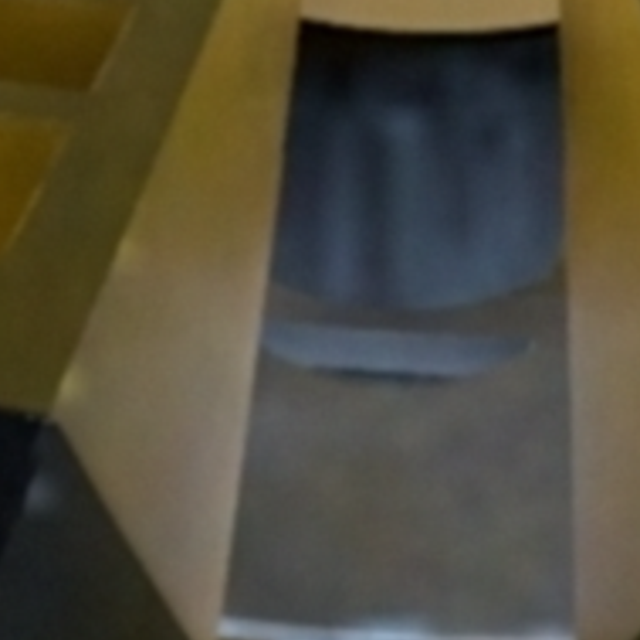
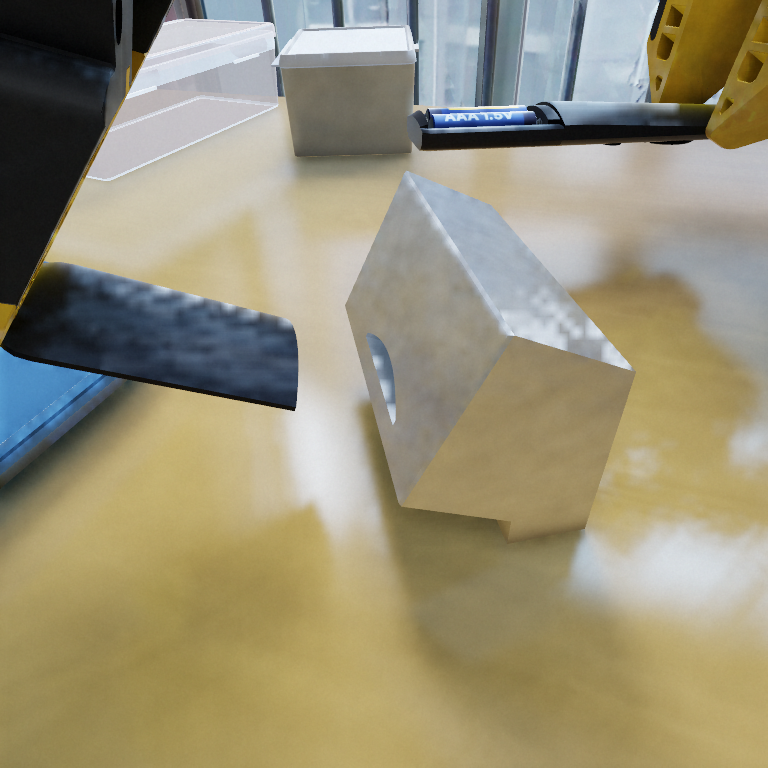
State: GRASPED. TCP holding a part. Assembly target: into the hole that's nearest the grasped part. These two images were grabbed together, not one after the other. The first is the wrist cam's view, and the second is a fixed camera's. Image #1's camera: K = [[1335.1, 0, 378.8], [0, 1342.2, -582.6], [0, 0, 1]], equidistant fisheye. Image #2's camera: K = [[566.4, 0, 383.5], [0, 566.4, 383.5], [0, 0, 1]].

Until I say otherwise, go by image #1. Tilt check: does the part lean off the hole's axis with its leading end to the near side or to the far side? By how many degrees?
1° to the near side
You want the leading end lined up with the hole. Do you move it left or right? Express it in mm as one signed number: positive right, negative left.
0.3
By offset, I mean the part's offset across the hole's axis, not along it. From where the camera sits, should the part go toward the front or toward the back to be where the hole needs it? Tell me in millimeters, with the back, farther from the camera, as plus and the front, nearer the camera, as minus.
-2.1 mm
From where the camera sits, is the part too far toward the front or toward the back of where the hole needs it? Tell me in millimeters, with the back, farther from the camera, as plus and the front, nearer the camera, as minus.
+2.1 mm
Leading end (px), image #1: (381, 284)
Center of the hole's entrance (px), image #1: (380, 356)
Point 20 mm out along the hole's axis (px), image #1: (382, 310)
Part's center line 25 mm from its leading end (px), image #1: (387, 198)
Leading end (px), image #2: (293, 352)
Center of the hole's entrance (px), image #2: (383, 366)
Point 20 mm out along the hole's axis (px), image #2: (310, 348)
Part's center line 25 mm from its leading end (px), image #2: (186, 327)
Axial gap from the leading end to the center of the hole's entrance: 23.6 mm
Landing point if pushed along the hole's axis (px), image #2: (380, 373)
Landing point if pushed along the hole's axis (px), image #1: (379, 341)
